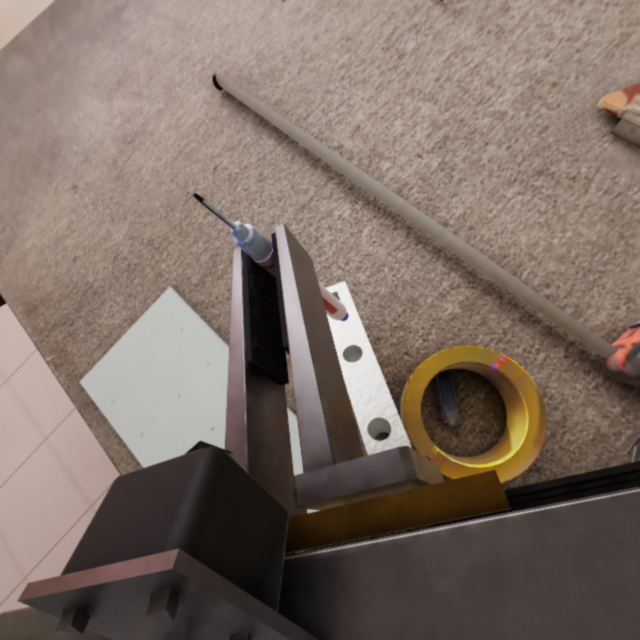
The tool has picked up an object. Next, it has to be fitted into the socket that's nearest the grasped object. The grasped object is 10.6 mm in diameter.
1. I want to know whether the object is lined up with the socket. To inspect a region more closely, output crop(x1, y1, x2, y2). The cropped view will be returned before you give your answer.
crop(290, 250, 420, 380)
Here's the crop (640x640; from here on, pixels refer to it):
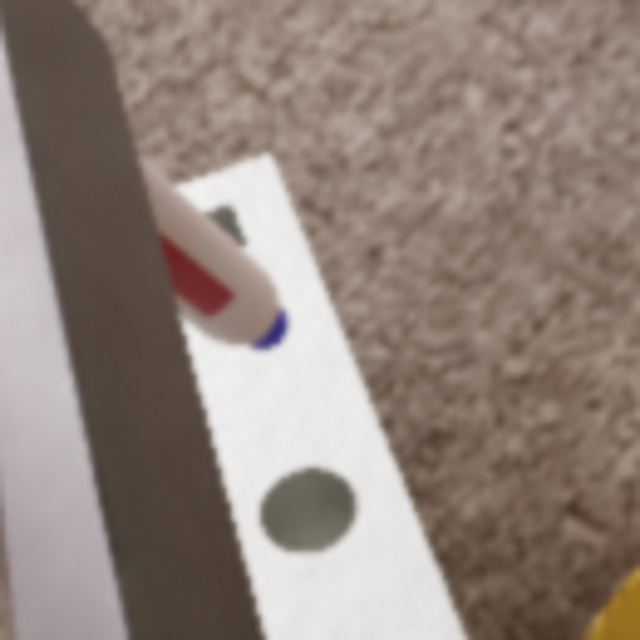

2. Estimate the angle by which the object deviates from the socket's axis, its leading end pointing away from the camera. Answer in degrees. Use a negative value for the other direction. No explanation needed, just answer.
15.5

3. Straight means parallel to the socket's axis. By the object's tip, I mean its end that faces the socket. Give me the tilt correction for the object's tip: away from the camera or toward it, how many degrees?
Toward the camera, 15.5°

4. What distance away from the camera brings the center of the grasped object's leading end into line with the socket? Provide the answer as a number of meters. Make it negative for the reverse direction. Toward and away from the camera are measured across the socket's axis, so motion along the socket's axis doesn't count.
-0.0018

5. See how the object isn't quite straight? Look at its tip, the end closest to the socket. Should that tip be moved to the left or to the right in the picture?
Left

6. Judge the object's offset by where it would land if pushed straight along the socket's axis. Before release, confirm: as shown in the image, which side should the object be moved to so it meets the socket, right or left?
Left

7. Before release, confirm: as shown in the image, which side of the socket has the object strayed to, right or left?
Right

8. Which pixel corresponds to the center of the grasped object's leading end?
(265, 327)

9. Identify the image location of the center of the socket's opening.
(308, 510)

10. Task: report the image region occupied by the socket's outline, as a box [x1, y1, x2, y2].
[259, 467, 357, 553]

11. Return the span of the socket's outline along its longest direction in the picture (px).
100 px

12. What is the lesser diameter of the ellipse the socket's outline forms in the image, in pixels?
84 px

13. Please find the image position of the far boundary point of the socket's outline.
(294, 470)

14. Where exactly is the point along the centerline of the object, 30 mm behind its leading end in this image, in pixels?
(170, 249)

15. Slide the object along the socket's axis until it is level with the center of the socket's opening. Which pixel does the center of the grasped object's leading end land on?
(321, 493)

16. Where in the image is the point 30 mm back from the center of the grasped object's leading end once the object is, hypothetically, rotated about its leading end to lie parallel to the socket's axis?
(212, 166)
